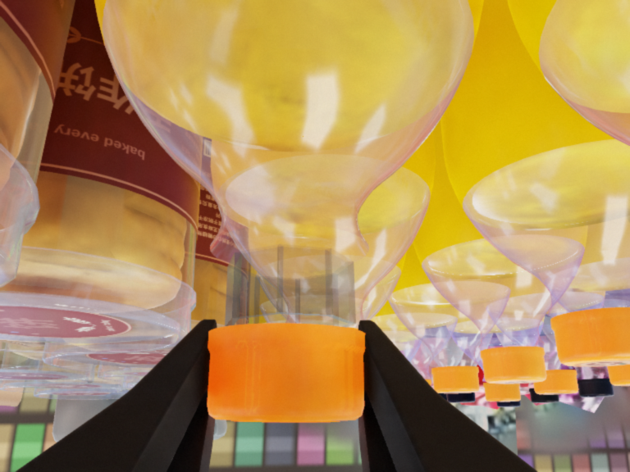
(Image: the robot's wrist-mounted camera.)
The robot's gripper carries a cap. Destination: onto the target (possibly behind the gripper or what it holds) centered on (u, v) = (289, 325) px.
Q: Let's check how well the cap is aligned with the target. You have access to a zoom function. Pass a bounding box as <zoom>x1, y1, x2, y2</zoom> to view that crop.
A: <zoom>200, 252, 420, 472</zoom>
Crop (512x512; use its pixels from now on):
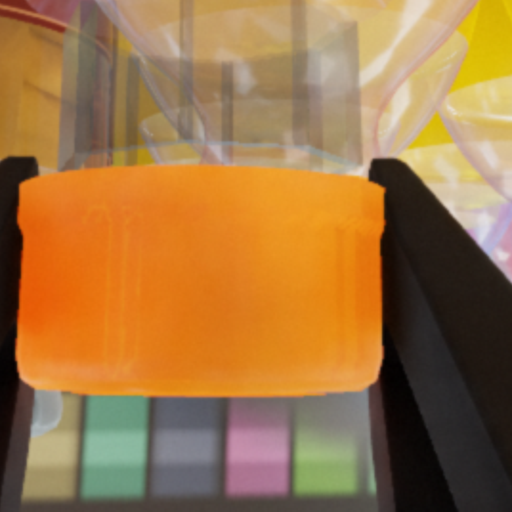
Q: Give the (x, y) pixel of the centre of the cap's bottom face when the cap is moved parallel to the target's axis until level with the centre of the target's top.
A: [203, 174]
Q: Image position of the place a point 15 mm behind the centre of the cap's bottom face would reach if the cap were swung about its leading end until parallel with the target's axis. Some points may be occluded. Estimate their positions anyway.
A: [202, 375]
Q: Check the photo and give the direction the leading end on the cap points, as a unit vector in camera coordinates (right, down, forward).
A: [0.01, -0.95, 0.31]
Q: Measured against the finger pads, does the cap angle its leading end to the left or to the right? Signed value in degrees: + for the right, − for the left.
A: 0
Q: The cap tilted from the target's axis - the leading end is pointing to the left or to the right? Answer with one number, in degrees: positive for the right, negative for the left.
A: +1
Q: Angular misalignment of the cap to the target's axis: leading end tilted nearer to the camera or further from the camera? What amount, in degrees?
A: nearer, 1 degree
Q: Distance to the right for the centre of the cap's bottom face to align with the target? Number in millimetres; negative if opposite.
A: +0.4
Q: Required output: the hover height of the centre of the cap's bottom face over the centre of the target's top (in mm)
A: 1.6 mm
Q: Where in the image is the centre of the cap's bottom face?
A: [203, 192]
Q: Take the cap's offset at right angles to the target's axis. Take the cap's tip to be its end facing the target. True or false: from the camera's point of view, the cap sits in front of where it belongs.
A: False
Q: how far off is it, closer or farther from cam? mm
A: farther, 2.2 mm
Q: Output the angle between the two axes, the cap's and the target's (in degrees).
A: 2 degrees
